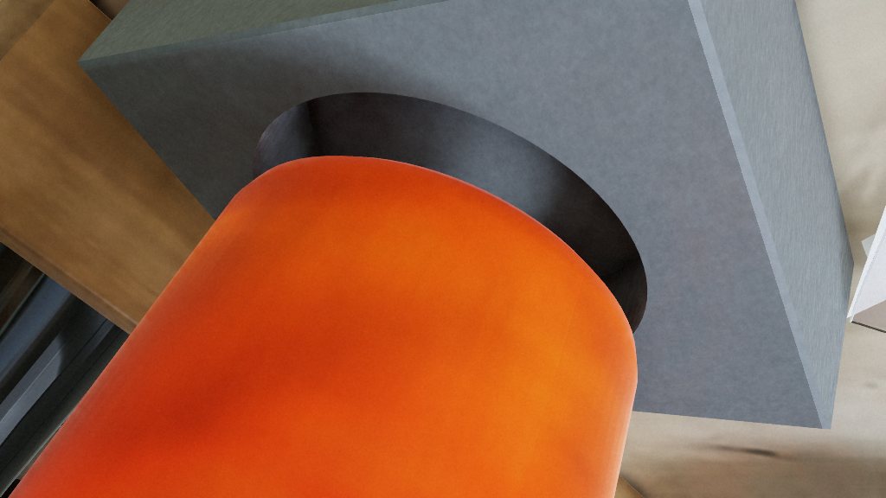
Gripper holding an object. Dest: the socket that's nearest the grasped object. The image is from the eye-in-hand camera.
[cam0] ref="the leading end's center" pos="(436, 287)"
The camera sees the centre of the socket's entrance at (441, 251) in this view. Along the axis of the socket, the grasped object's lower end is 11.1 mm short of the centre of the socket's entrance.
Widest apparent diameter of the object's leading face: 394 px
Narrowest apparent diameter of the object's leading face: 198 px
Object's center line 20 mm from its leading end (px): (384, 400)
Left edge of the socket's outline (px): (251, 164)
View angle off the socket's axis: 57°
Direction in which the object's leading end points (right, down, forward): [0.36, -0.77, 0.53]
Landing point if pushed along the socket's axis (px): (461, 232)
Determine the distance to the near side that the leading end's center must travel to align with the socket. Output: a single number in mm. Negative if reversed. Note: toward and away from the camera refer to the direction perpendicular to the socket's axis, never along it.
-7.4
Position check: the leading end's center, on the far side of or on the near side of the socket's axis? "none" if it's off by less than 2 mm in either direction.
Near side
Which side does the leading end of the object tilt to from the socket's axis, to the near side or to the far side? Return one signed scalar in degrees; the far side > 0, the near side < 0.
-1
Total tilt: 1°
